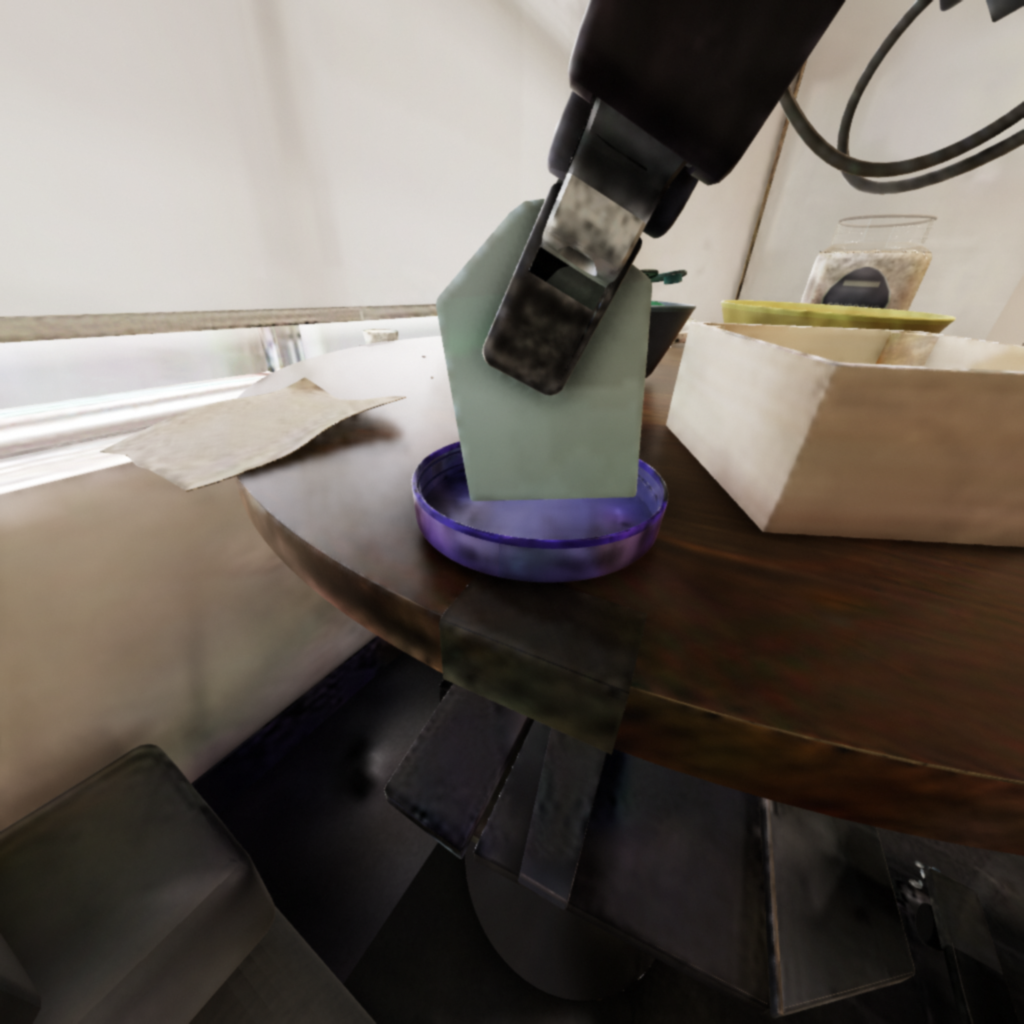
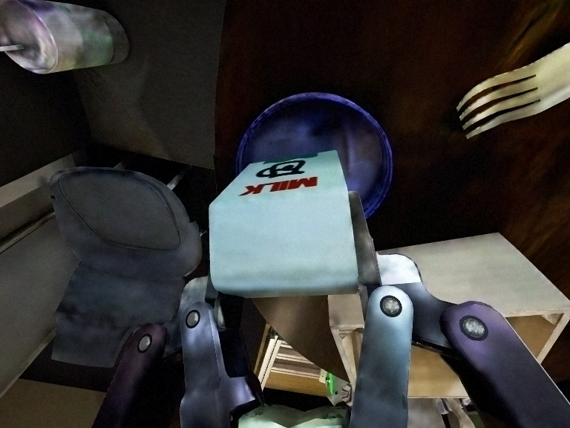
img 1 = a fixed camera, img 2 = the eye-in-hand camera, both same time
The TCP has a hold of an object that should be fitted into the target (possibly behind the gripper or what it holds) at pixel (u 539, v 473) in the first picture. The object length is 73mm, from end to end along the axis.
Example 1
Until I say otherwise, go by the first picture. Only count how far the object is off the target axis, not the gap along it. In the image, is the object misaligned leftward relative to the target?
No
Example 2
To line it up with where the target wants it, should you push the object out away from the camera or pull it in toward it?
Push out
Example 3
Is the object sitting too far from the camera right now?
No
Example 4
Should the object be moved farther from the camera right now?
Yes
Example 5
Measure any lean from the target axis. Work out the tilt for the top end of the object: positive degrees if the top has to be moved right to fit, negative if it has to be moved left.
+7°
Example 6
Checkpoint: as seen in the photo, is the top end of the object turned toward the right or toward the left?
left
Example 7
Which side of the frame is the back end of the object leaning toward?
Left
